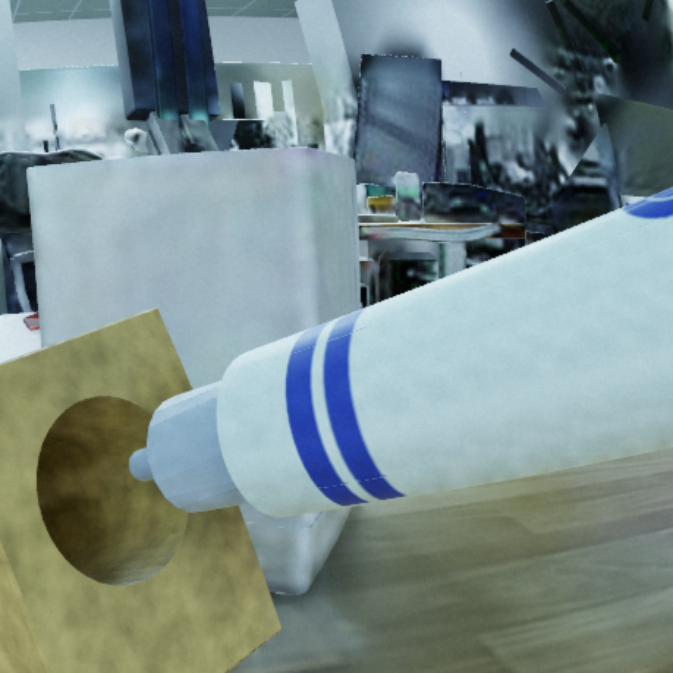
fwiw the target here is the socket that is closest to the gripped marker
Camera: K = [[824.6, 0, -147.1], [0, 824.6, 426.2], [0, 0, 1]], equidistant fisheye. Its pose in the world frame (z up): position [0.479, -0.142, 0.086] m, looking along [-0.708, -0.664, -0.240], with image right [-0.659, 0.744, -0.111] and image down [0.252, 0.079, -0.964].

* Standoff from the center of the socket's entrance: 2.1 mm
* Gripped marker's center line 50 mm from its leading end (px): (638,328)
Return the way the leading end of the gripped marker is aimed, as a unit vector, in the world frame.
[-0.34, -0.87, -0.36]
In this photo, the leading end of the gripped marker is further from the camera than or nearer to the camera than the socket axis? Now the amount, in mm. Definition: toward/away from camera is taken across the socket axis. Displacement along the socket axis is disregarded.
Further, 1.1 mm
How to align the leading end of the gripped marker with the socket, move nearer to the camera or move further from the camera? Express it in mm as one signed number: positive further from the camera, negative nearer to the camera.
-1.1
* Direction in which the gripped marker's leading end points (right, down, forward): [-0.38, 0.20, 0.91]
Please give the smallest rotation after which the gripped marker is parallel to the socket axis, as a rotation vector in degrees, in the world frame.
[3, 0, -3]
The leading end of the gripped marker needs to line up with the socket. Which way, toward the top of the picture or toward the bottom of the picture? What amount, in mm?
Down, 1.7 mm
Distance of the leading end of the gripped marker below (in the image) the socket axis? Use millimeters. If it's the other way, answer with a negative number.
-1.7
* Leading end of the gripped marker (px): (133,467)
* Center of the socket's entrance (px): (117,489)
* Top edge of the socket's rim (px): (91,397)
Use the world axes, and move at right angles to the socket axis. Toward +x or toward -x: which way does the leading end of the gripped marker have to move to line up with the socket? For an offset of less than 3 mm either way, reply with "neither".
neither
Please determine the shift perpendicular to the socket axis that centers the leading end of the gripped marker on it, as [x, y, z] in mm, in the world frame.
[1.3, 0.1, -1.5]
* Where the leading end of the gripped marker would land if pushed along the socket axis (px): (121,471)
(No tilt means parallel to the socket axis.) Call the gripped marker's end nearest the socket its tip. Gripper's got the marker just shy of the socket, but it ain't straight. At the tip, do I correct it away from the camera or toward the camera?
Away
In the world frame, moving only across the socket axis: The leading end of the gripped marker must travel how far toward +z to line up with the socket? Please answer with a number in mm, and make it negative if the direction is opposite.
-1.5
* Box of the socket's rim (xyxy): [37, 396, 188, 585]
